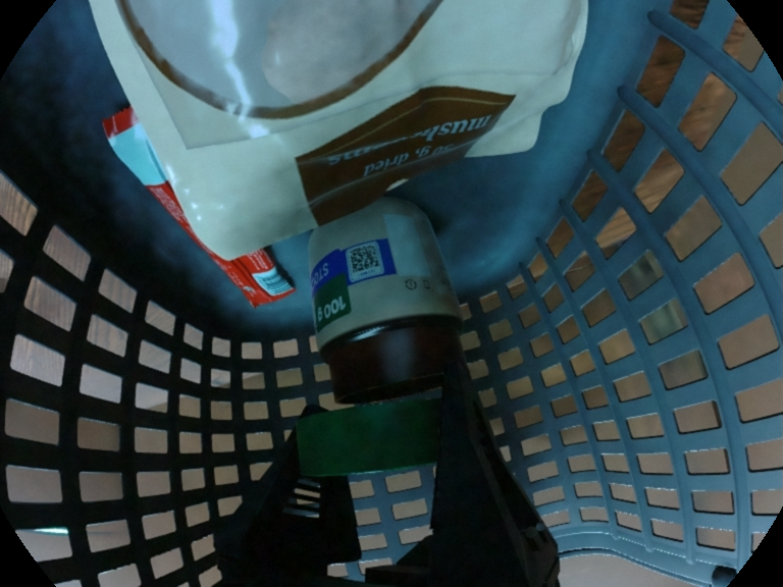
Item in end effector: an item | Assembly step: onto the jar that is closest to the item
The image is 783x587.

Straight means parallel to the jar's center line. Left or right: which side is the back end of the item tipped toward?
Left
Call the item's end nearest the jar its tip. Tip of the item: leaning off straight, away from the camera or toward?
Away
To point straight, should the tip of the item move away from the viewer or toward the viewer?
toward
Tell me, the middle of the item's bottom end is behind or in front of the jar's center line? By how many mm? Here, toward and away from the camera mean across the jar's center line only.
Can't tell exactly from this view: probably between 13 mm in front and 3 mm behind. I'd look again from closer, or from another side.
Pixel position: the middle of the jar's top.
[403, 390]
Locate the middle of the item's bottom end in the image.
[380, 418]
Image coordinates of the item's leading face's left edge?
[300, 425]
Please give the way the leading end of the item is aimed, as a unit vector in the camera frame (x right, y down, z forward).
[-0.14, -0.85, 0.51]
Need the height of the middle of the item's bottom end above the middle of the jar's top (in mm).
10 mm
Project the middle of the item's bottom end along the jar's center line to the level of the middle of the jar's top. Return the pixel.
[375, 393]
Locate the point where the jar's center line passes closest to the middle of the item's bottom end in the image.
[408, 413]
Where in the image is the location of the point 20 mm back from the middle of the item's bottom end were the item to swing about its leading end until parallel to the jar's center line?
[391, 465]
